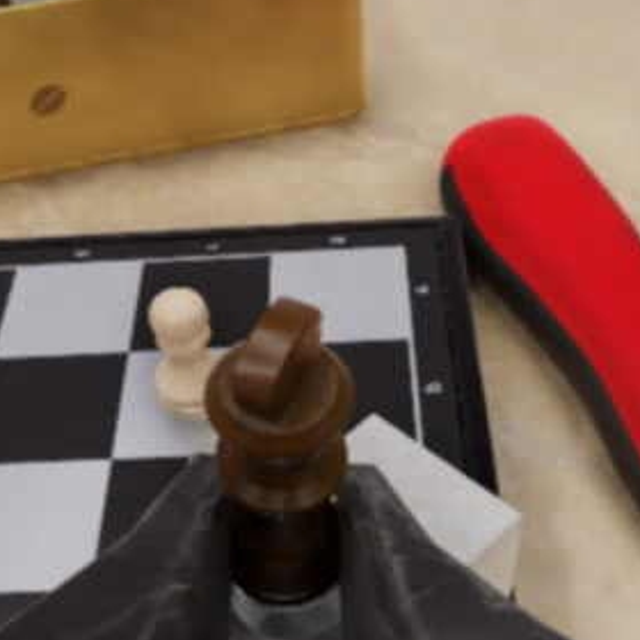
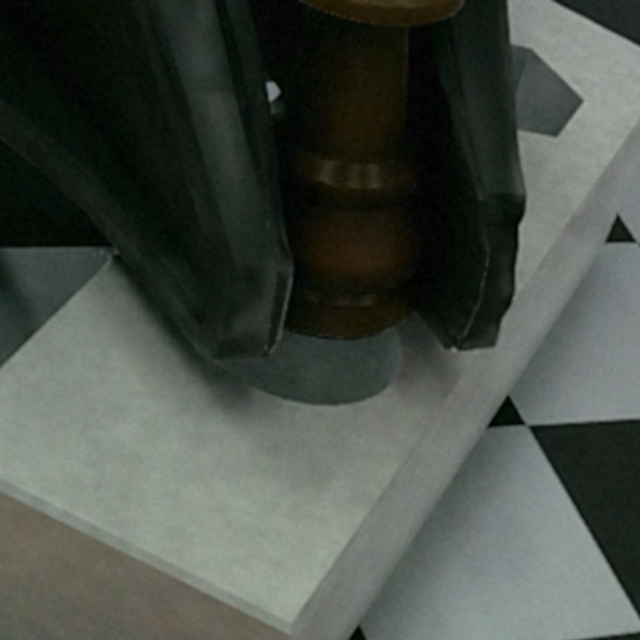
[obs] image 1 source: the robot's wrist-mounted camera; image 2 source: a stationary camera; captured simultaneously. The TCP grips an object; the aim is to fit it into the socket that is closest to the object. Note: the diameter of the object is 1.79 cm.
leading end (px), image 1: (285, 560)
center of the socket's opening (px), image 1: (293, 583)
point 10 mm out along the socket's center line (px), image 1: (287, 546)
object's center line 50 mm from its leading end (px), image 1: (277, 361)
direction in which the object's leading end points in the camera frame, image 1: [-0.01, 0.51, 0.86]
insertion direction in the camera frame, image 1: [0.06, 0.63, 0.77]
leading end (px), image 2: (320, 289)
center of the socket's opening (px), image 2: (297, 331)
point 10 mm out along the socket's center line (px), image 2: (323, 245)
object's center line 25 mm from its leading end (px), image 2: (357, 27)
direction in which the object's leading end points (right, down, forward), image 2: [-0.24, 0.73, 0.64]
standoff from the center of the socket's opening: 5 mm
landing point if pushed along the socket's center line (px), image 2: (306, 335)
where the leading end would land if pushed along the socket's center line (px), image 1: (288, 580)
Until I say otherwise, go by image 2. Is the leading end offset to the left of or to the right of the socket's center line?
right
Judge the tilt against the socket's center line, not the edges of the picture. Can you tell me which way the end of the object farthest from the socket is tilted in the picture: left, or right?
Left
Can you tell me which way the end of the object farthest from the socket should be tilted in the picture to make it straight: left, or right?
Right
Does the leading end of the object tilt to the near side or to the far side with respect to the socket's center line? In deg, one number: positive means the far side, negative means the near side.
-5.4
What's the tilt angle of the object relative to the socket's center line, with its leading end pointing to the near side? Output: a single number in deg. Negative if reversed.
+5.4
